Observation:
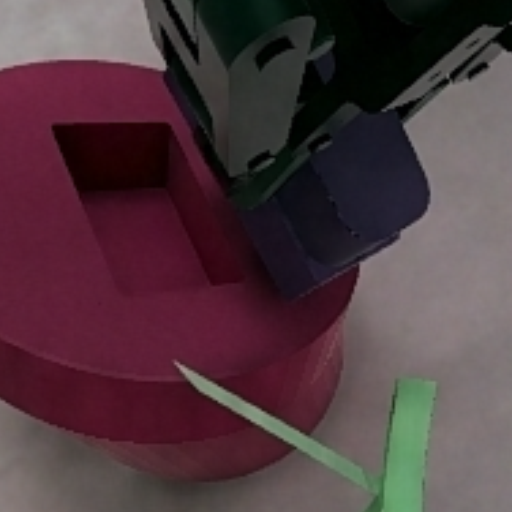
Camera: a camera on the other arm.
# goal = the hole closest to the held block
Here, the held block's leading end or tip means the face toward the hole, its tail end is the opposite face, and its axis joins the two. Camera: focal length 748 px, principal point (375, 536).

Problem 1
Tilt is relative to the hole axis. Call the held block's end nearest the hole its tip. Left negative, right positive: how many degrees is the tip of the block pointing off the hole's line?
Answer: -15°

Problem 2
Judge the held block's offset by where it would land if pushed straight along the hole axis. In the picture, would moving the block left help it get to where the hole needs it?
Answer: Yes

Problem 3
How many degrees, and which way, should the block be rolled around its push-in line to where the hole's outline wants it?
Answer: 20° clockwise.

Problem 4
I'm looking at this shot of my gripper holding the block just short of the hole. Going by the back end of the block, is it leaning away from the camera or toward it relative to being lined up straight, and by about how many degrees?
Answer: Toward the camera, 27°

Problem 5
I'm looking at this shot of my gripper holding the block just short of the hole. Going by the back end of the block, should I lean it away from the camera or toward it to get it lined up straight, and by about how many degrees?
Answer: Away from the camera, 27°
